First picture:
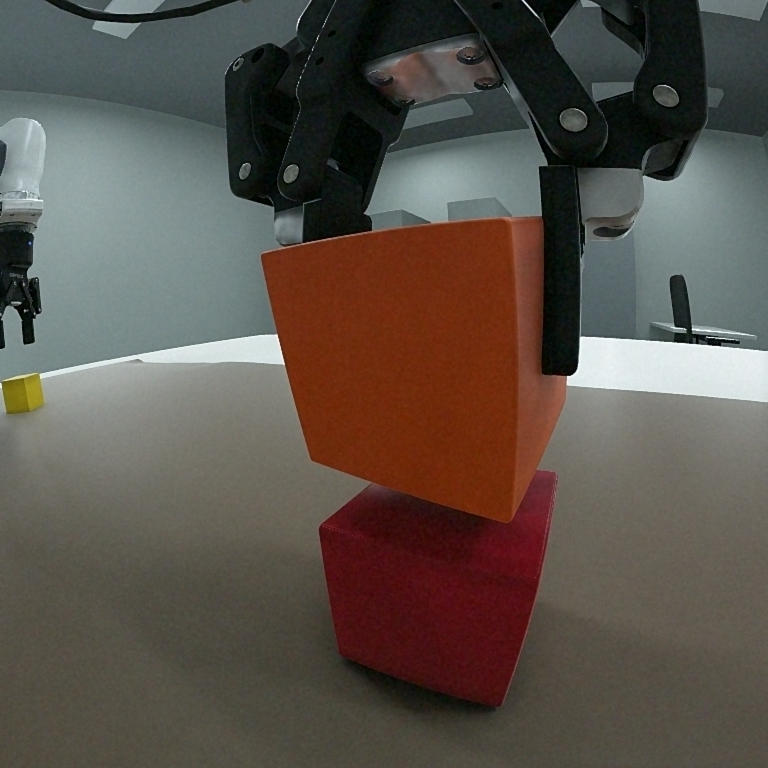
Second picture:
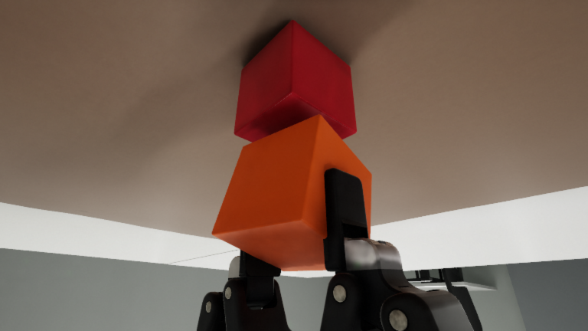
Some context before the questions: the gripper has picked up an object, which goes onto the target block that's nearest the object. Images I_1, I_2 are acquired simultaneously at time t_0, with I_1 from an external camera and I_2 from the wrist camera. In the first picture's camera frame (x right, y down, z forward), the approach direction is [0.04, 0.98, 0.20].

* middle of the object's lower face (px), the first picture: (448, 432)
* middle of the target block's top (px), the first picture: (455, 498)
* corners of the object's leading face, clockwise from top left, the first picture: (309, 462), (414, 380), (565, 402), (509, 526)
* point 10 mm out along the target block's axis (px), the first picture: (456, 461)
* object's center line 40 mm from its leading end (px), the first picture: (432, 267)
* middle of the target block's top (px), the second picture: (294, 134)
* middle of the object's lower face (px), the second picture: (307, 159)
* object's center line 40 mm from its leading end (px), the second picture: (293, 231)
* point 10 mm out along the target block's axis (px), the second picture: (294, 150)
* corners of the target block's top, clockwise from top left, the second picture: (232, 135), (291, 91), (358, 133), (297, 162)
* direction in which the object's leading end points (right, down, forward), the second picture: [0.18, -0.80, 0.57]
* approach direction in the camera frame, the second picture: [0.01, -0.90, 0.44]
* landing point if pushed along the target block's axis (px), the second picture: (307, 135)
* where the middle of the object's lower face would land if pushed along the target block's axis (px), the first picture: (447, 485)

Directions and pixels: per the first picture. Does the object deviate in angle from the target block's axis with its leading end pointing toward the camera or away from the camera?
away

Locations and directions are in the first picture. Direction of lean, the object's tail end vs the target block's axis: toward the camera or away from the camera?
toward

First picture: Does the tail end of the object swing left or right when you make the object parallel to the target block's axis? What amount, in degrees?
right, 4°

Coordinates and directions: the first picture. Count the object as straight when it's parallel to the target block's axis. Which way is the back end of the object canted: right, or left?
It's canted left.

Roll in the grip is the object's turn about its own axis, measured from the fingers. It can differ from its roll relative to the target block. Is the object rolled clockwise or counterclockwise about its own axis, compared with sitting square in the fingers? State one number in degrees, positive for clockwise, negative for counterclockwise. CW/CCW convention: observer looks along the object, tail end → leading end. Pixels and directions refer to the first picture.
6

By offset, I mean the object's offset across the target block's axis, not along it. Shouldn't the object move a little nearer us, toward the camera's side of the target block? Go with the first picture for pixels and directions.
Yes

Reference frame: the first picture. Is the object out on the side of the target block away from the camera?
Yes

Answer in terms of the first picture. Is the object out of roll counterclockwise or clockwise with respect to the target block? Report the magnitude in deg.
clockwise, 8°

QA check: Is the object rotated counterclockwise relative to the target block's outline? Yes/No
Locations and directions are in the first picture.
No
